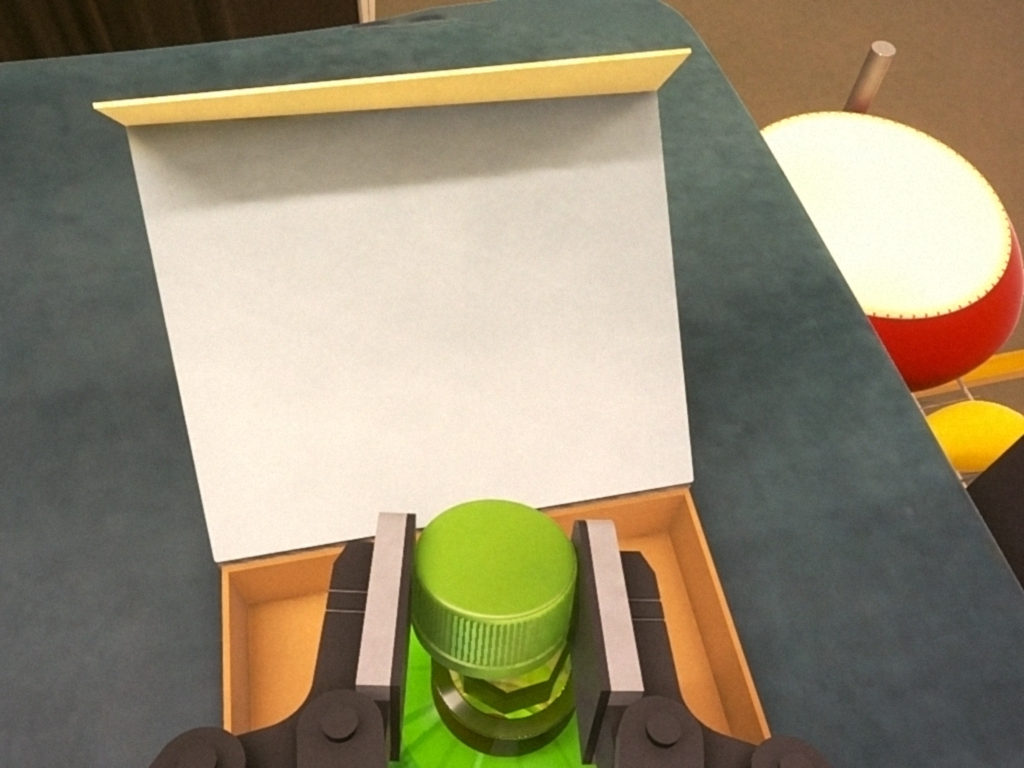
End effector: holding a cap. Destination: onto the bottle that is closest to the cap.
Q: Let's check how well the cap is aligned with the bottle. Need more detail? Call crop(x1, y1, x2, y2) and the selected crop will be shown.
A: crop(350, 450, 630, 730)
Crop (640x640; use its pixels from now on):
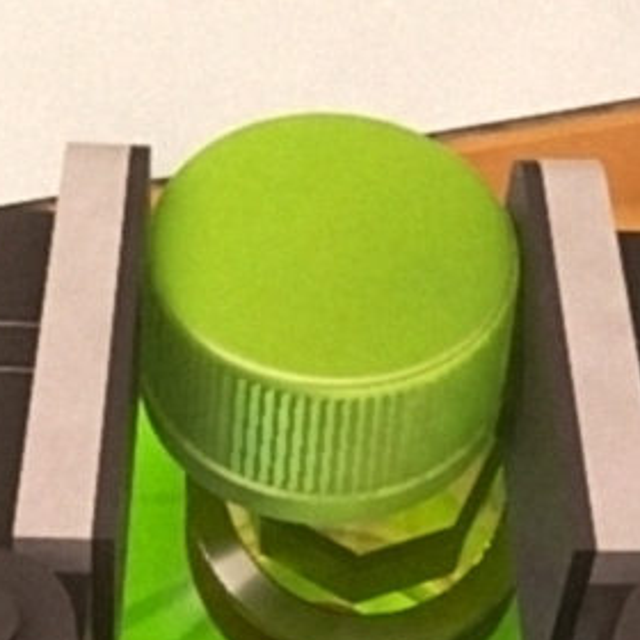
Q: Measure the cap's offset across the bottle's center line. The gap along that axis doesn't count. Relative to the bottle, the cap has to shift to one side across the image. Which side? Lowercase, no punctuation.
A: right
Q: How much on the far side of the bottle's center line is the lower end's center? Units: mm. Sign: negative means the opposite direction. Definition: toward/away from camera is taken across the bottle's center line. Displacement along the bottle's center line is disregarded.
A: 0
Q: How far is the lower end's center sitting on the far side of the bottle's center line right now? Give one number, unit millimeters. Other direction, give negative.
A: 0
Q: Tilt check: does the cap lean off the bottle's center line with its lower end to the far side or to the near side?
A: near side
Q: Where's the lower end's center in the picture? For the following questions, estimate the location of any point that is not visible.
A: (321, 368)
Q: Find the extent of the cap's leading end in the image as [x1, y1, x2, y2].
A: [138, 232, 502, 525]
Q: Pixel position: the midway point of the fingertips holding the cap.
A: (327, 284)
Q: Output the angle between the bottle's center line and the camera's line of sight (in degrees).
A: 17
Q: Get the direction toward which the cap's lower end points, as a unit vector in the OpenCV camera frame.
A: [-0.08, 0.80, 0.60]
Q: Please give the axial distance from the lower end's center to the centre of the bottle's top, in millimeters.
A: 13
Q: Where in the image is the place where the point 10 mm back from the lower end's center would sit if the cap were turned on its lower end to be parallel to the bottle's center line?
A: (324, 326)
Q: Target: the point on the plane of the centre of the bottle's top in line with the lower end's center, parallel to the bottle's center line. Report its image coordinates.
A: (317, 417)
